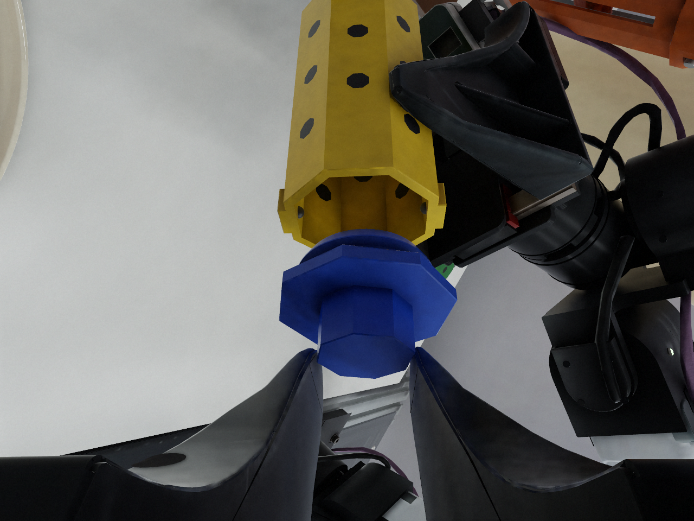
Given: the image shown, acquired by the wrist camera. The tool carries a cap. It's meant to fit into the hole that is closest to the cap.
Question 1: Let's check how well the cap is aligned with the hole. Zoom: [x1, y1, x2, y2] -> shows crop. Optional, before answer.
[120, 120, 480, 480]
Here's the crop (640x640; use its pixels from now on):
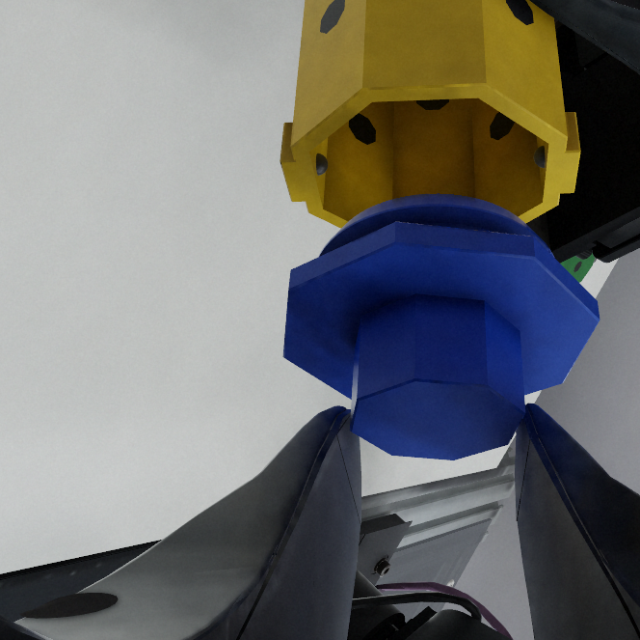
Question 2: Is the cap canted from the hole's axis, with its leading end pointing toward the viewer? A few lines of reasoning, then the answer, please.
Leading end at (435, 262)
20 mm back along its center line: (435, 369)
If it were straight, that would be at (436, 374)
The difference has a component of 4.5 px toward the viewer
At about 2.87 px/mm, that's 4.5 / 2.87 = 1.6 mm
Its rear end leans asin(1.6 / 20) = 5° that way, so its leading end points away from the viewer
So: No
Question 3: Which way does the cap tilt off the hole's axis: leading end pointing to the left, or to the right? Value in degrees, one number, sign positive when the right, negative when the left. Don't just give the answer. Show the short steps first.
Leading end at (435, 262)
20 mm back along its center line: (435, 369)
If it were straight, that would be at (436, 374)
The difference has a component of 1.0 px to the left
At about 6.64 px/mm, that's 1.0 / 6.64 = 0.2 mm
Its rear end leans asin(0.2 / 20) = 1° that way, so its leading end points to the right
So: 1
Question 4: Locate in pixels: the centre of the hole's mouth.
(429, 178)
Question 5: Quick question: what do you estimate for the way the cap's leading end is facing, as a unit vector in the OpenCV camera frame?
[0.02, -0.79, 0.61]
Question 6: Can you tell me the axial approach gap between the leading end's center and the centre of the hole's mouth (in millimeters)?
17.6 mm
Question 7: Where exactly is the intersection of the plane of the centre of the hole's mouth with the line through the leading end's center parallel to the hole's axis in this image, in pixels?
(434, 176)
